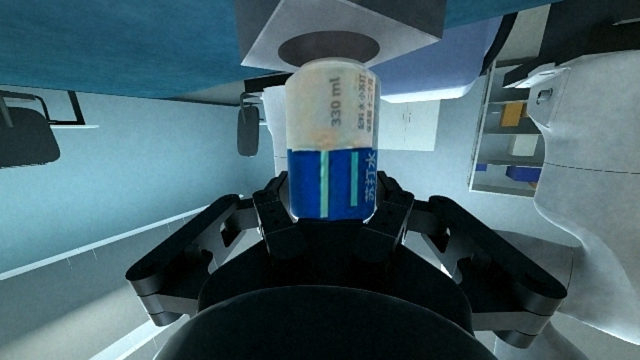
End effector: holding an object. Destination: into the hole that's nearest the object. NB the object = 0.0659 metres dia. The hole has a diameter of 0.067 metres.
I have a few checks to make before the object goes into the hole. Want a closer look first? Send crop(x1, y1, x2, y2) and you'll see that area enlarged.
crop(210, 20, 470, 280)
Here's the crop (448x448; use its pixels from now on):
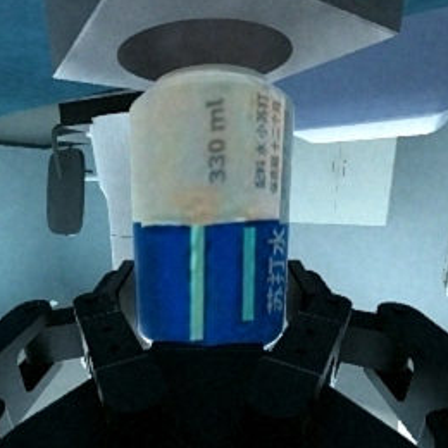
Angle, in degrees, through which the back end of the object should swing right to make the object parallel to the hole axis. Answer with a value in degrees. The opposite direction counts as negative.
+1
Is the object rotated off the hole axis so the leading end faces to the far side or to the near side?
far side
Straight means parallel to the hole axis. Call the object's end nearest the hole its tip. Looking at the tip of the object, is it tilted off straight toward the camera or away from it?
Away
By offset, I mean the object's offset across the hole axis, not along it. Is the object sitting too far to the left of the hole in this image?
No
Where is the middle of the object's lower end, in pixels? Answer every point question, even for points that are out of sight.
[210, 90]
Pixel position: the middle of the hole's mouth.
[203, 60]
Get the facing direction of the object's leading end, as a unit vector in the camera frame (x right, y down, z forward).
[0.00, -0.99, -0.17]
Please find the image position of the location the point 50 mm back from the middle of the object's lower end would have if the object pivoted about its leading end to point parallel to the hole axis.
[211, 215]
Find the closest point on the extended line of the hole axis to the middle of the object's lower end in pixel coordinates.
[203, 89]
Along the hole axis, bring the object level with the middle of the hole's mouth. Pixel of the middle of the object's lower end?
[210, 61]
